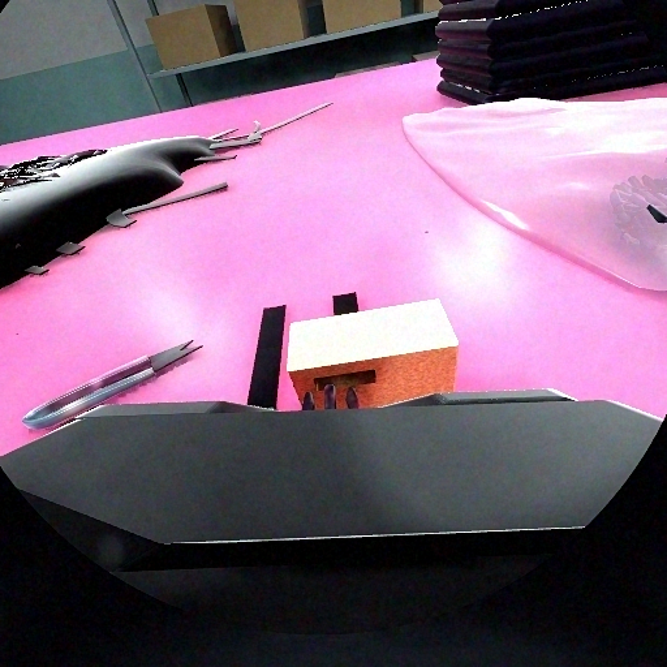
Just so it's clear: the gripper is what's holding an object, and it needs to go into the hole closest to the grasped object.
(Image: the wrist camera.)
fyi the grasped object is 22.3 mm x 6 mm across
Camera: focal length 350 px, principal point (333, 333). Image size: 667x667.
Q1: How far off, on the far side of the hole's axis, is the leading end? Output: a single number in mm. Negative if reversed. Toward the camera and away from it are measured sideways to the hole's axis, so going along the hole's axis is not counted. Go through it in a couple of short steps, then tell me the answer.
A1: Leading end at (329, 386), hole at (345, 380)
Gap along the axis ≈ 2.9 mm
Pushed straight in, it lands at (329, 381)
Its miss has a component of 0.5 px towards the camera
Scale that way ≈ 1.67 px/mm
Offset = 0.5 / 1.67 = 0.3 mm
Final answer: -0.3
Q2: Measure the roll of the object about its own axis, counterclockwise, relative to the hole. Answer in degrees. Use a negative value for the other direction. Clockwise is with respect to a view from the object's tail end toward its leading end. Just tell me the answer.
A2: -3
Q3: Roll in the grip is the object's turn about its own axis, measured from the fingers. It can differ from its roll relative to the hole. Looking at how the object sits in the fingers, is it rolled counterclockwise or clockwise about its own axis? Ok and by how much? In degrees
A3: 6 deg counterclockwise
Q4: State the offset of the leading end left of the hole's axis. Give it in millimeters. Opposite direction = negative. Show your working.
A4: Leading end at (329, 386), hole at (345, 380)
Gap along the axis ≈ 2.9 mm
Pushed straight in, it lands at (329, 381)
Its miss has a component of 15.6 px left
Scale that way ≈ 2.54 px/mm
Offset = 15.6 / 2.54 = 6.1 mm
Final answer: 6.1
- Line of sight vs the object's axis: 51 deg
